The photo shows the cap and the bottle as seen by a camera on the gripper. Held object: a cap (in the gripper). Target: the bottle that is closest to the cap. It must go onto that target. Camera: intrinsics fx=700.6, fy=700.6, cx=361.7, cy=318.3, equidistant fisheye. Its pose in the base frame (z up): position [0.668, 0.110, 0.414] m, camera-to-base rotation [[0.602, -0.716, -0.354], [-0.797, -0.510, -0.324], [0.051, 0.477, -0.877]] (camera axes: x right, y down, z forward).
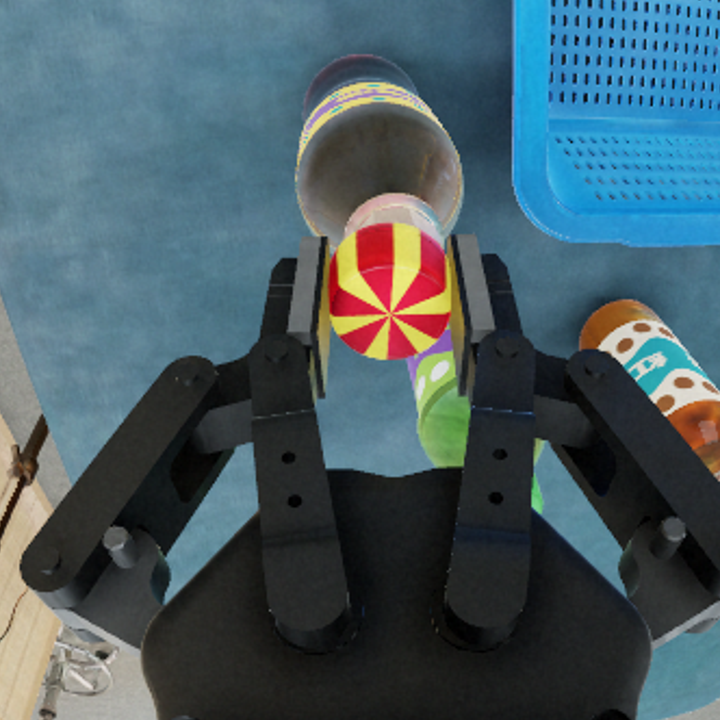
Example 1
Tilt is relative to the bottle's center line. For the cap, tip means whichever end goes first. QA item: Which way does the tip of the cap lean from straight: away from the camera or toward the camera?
The tip leans 5° toward the camera.
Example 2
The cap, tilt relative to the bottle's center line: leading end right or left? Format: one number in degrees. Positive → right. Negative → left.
5
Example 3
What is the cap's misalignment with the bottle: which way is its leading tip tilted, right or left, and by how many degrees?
Right, 5 degrees
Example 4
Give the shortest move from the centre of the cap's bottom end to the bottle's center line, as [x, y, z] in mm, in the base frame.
[0.7, -4.4, 0.0]
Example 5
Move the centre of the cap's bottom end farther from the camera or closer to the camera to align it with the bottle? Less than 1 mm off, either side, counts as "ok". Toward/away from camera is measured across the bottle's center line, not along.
farther
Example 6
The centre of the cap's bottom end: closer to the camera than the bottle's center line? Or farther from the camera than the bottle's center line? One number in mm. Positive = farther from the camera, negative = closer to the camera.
-3.0
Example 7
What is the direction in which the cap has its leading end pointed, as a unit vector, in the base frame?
[0.13, 0.01, -0.99]
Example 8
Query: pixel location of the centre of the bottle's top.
(400, 268)
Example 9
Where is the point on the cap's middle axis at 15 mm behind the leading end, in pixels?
(390, 307)
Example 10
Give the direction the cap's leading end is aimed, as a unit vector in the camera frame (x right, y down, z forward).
[0.02, -0.57, 0.82]
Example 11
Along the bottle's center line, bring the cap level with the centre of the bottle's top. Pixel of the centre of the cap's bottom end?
(386, 261)
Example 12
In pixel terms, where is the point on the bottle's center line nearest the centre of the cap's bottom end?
(404, 282)
